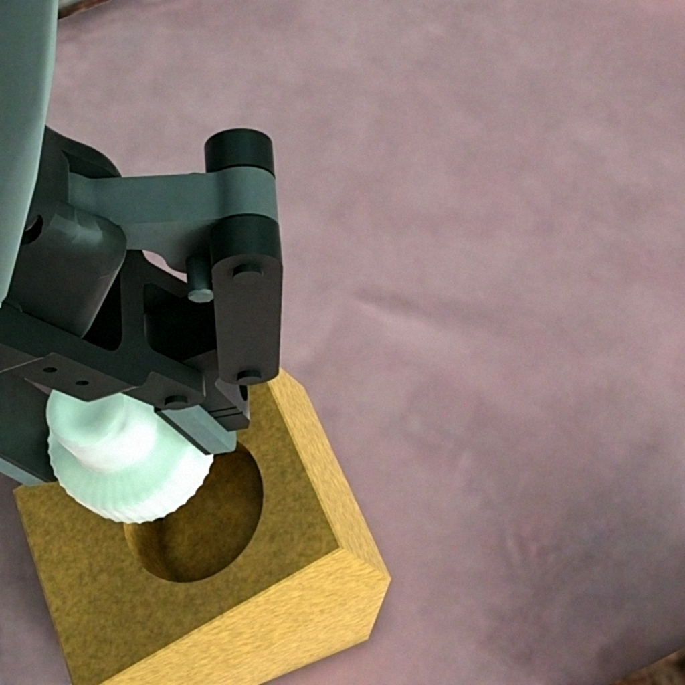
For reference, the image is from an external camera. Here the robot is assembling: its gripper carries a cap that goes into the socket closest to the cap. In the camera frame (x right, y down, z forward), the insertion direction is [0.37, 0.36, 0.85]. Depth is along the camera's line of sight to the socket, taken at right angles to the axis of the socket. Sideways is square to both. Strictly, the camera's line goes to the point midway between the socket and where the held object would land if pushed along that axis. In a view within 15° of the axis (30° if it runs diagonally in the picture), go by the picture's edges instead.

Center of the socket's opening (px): [192, 504]
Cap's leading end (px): [142, 446]
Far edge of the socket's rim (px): [136, 471]
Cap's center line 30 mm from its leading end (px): [90, 409]
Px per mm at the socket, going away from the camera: 3.2
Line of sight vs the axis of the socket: 32°
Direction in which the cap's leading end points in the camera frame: [0.27, 0.35, 0.90]
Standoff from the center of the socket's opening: 26.3 mm
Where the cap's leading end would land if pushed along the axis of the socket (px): [192, 475]
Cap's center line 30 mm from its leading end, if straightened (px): [77, 407]

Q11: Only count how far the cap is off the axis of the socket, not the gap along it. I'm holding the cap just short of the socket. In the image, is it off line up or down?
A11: up

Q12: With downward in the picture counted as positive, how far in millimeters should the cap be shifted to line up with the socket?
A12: +6.5 mm

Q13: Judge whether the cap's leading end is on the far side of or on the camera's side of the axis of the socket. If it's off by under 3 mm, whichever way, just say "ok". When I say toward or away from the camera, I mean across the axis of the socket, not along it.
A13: Far side

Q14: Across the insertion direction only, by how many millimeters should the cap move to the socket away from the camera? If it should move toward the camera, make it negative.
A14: -4.5 mm

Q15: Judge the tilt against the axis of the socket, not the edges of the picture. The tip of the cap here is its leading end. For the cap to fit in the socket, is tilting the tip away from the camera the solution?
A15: No

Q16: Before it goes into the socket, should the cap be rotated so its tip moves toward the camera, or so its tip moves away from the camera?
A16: It should be rotated so its tip moves toward the camera.
